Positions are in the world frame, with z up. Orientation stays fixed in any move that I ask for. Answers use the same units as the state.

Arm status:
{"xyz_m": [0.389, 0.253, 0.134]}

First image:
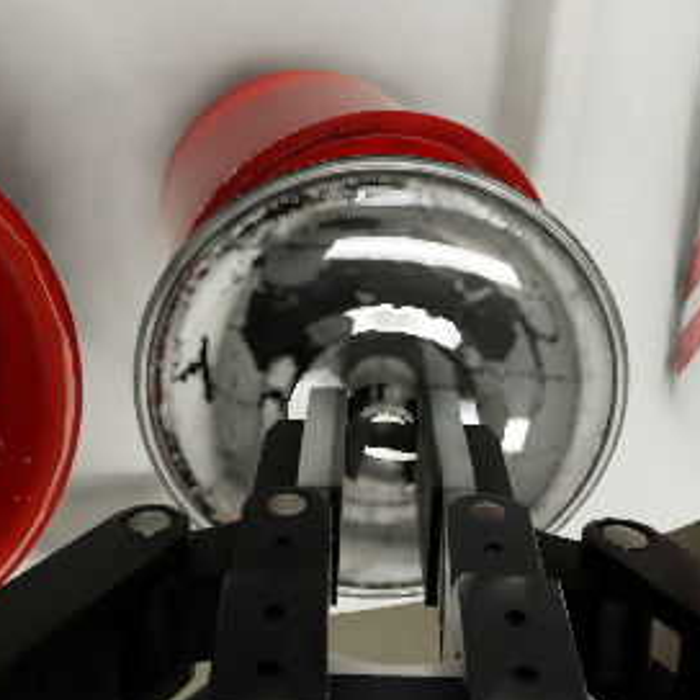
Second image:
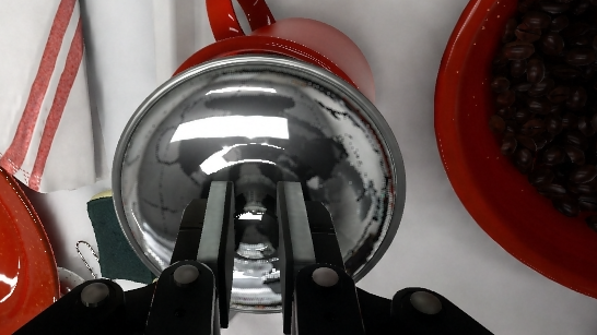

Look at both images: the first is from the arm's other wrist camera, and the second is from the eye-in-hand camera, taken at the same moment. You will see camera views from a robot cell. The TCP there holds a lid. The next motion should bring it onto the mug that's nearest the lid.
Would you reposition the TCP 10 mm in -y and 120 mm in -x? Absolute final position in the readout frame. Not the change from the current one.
[0.269, 0.243, 0.134]

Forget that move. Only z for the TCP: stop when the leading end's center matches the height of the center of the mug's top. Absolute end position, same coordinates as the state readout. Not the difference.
[0.389, 0.253, 0.100]
